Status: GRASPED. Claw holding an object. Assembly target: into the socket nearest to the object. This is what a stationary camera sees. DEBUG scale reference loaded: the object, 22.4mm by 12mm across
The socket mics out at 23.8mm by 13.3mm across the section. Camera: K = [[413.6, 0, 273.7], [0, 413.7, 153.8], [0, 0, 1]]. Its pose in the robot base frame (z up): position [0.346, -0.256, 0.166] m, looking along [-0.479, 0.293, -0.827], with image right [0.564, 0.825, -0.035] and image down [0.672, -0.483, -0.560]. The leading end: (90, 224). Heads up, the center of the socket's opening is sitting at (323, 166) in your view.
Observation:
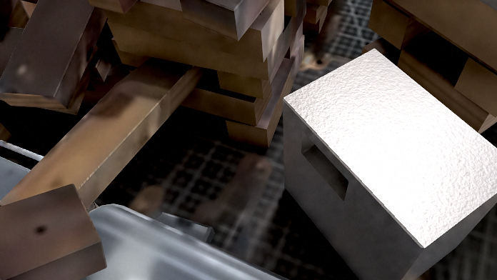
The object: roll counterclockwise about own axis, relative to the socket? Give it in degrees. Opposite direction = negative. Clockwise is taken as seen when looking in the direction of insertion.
7
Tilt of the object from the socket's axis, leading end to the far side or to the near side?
Far side
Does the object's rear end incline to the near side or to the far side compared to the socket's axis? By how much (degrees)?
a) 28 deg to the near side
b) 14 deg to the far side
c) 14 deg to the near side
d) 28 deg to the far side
c
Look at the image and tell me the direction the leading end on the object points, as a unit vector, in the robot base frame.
[0.01, 0.96, -0.28]
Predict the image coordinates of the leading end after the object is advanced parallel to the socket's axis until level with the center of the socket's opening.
(297, 108)
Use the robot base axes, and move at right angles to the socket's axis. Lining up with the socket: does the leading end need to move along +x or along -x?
+x
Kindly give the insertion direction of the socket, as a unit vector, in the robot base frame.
[0.00, 1.00, 0.00]
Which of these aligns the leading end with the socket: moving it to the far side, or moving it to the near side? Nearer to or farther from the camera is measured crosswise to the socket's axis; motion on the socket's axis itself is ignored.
Far side
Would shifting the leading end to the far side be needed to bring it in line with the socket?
Yes
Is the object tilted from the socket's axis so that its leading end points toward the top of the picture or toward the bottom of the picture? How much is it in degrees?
8 deg down
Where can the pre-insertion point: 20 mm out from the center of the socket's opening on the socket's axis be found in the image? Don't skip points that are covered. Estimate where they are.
(273, 197)
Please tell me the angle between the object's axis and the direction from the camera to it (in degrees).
85
